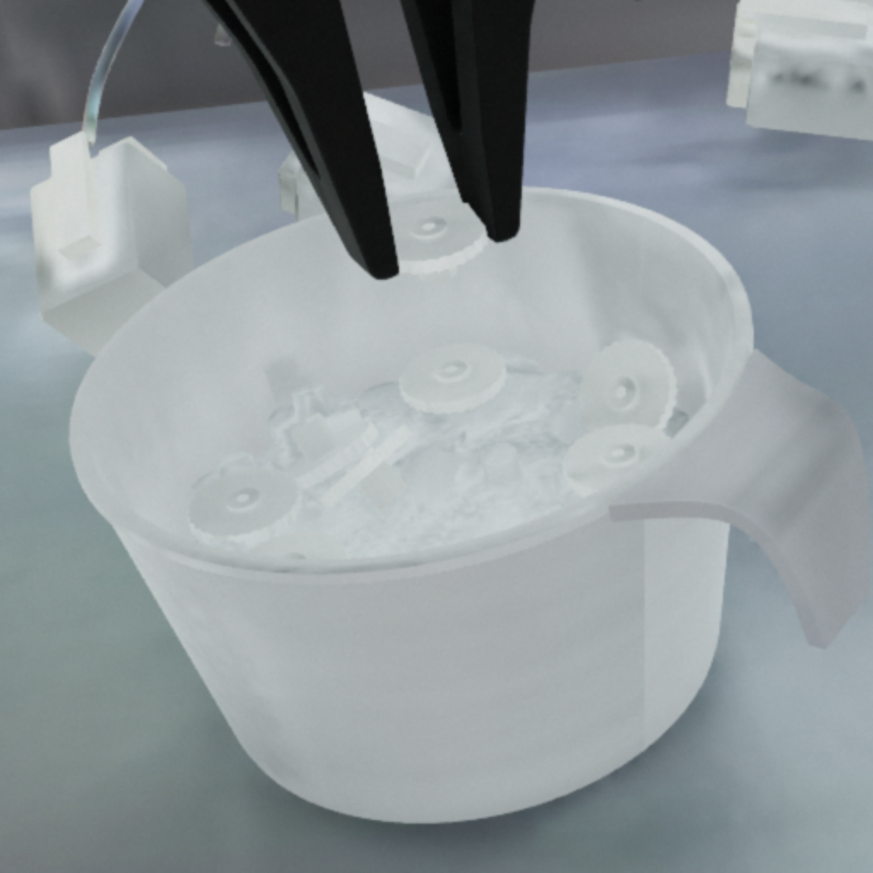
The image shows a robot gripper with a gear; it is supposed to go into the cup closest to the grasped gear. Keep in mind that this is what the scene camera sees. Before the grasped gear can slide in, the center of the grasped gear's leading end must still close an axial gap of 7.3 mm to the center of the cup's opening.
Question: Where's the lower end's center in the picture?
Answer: (438, 273)

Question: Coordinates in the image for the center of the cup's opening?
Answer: (410, 355)

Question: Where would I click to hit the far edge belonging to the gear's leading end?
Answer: (436, 263)

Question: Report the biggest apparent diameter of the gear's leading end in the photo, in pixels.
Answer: 38

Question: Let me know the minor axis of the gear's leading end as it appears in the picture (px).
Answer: 19

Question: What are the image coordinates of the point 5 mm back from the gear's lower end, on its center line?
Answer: (432, 242)

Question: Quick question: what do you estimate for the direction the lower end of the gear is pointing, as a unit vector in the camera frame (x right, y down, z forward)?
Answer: [0.12, 0.84, 0.53]

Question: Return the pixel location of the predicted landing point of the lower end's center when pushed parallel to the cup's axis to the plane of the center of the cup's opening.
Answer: (447, 318)

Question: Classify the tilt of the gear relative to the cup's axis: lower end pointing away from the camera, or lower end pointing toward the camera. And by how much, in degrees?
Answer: 1.2° away

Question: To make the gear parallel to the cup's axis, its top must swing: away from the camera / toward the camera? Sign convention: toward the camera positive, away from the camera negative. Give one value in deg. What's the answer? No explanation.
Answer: -1.2

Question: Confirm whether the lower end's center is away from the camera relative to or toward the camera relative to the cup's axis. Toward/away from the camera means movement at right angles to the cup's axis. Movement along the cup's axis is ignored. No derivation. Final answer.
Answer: away

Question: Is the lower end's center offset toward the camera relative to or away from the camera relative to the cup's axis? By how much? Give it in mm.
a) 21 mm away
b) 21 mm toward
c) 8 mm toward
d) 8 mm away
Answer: d
